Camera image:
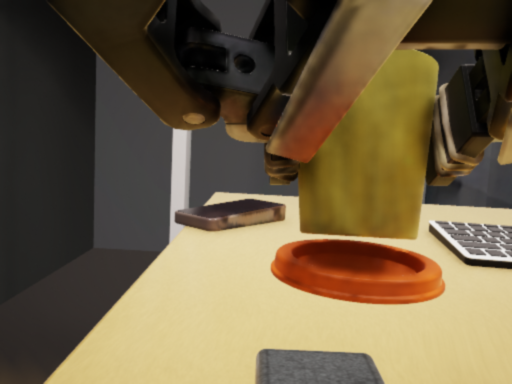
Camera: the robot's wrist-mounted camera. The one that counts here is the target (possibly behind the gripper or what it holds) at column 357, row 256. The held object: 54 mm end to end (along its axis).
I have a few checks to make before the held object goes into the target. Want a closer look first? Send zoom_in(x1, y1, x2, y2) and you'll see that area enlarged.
zoom_in(220, 60, 500, 340)
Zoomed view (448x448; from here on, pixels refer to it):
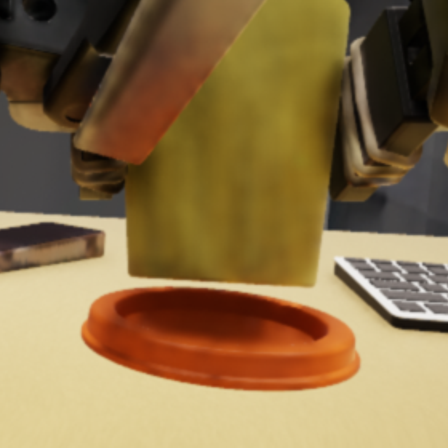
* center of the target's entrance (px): (219, 315)
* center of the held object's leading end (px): (219, 282)
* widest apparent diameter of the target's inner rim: 210 px
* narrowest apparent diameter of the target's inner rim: 48 px
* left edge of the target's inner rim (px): (116, 304)
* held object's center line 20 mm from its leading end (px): (224, 181)
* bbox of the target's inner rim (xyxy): [117, 291, 327, 345]
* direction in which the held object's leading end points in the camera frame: [-0.06, 1.00, -0.08]
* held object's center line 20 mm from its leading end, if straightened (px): (227, 181)
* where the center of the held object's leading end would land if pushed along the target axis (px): (217, 308)

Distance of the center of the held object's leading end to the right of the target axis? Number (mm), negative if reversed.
-0.4

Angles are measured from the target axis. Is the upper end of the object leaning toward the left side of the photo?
Yes

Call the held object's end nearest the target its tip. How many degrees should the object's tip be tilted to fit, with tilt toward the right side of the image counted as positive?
-2°

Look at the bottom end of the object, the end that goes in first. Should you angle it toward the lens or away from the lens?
away

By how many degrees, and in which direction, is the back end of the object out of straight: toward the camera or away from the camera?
11°, away from the camera

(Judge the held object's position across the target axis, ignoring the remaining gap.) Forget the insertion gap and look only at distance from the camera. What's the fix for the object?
Move it toward the camera.

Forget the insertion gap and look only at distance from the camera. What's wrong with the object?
Too far from the camera.
